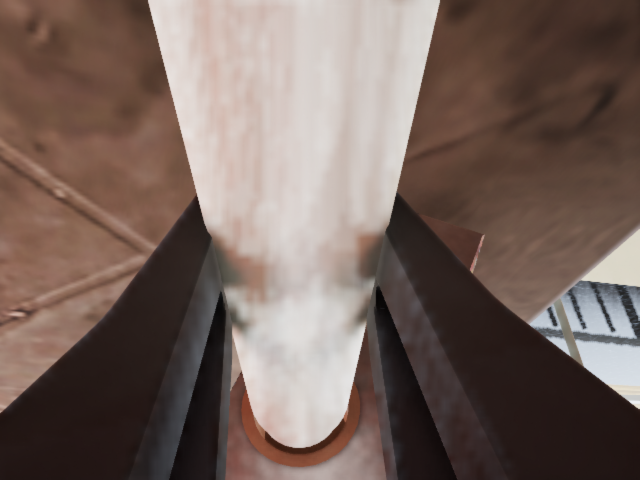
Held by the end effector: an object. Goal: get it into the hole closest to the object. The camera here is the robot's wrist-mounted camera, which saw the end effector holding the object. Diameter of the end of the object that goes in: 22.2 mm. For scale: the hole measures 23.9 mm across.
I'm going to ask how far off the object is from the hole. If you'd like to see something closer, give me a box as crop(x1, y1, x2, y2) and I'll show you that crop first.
crop(130, 110, 500, 480)
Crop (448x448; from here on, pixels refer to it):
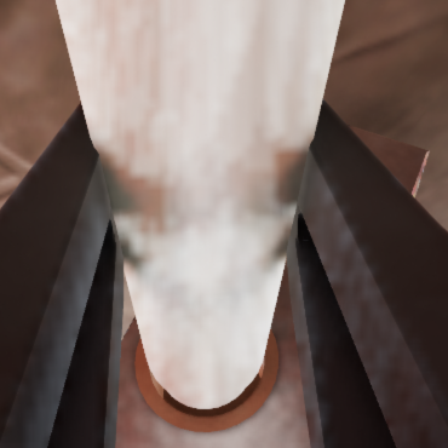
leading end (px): (205, 360)
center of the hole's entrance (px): (206, 358)
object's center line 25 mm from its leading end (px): (204, 313)
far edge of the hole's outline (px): (197, 305)
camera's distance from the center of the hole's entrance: 15.7 cm
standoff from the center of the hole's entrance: 8.2 mm
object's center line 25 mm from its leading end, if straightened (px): (195, 308)
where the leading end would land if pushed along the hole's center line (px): (208, 374)

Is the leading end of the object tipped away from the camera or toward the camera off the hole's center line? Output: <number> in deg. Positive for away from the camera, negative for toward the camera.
3

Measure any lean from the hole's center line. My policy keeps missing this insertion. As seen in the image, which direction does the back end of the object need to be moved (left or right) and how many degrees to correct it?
Left, 3 degrees

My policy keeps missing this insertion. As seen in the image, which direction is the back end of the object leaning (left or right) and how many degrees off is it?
Right, 3 degrees

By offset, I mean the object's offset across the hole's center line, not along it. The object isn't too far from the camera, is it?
No, it isn't.
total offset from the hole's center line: 3.5 mm
